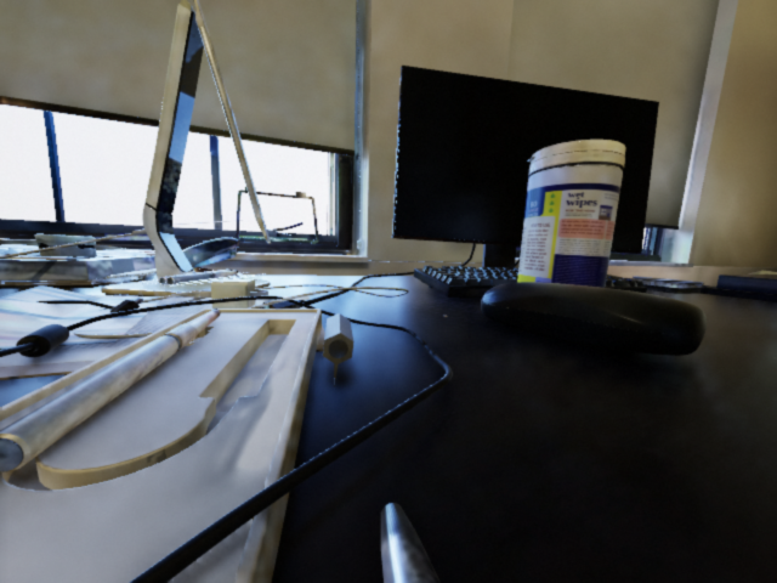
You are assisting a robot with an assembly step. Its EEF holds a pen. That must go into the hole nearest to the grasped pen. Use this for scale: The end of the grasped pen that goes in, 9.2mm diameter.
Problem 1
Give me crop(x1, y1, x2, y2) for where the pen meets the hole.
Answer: crop(160, 153, 590, 583)
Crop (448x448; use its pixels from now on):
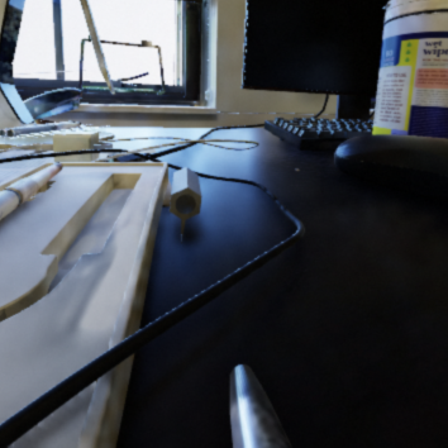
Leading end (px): x=241, y=374
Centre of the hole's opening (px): x=185, y=204
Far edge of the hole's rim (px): x=186, y=213
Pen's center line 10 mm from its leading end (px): x=257, y=435
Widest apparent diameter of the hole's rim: 21 px
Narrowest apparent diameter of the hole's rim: 19 px
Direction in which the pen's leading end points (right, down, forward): [-0.22, -0.10, 0.97]
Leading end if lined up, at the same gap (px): x=189, y=397
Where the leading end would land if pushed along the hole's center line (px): x=204, y=197
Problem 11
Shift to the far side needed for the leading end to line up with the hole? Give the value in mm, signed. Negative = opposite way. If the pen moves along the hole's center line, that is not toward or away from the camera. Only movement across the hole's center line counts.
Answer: 1.9
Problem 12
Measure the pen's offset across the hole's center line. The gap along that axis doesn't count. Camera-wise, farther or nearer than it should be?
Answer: Nearer
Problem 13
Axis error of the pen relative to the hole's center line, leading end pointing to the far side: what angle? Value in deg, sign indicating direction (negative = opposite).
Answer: 2
